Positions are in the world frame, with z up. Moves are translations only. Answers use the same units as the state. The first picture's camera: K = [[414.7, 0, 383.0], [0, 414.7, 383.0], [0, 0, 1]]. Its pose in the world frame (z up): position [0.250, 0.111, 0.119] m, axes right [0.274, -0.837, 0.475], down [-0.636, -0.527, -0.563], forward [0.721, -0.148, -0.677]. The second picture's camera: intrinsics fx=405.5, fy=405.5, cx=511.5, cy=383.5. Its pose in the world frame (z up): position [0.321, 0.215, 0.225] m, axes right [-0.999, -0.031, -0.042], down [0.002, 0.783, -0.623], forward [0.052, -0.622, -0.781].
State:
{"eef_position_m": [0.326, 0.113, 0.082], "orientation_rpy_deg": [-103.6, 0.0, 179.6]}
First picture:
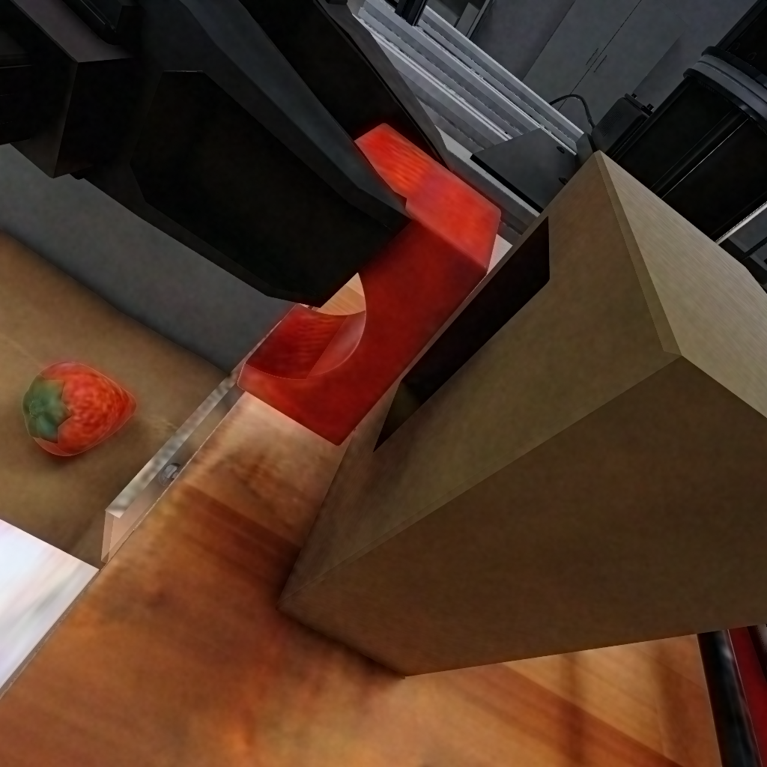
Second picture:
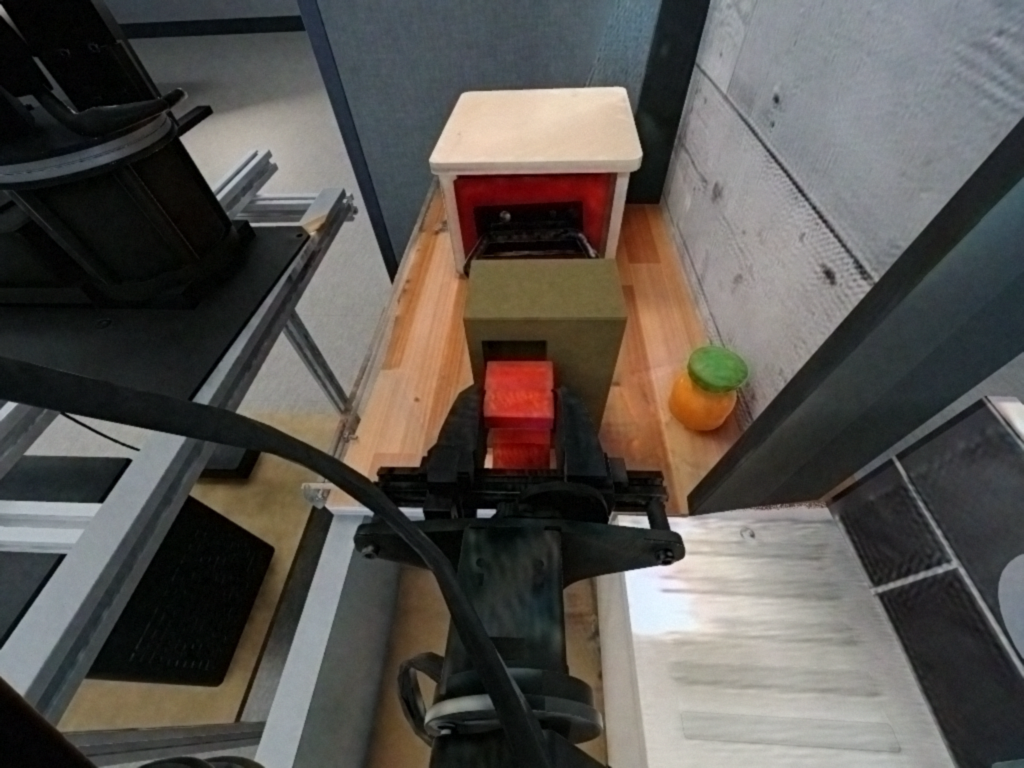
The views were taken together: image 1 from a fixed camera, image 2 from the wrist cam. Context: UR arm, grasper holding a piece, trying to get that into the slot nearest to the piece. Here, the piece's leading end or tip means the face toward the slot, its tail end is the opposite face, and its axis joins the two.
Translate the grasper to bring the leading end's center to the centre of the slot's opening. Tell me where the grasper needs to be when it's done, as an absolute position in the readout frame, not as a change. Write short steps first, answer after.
Now at [0.326, 0.113, 0.082]
Move by [0.003, -0.008, 0.003]
x: 0.326 + 0.003 = 0.329
y: 0.113 - 0.008 = 0.105
z: 0.082 + 0.003 = 0.085
Answer: [0.329, 0.105, 0.085]
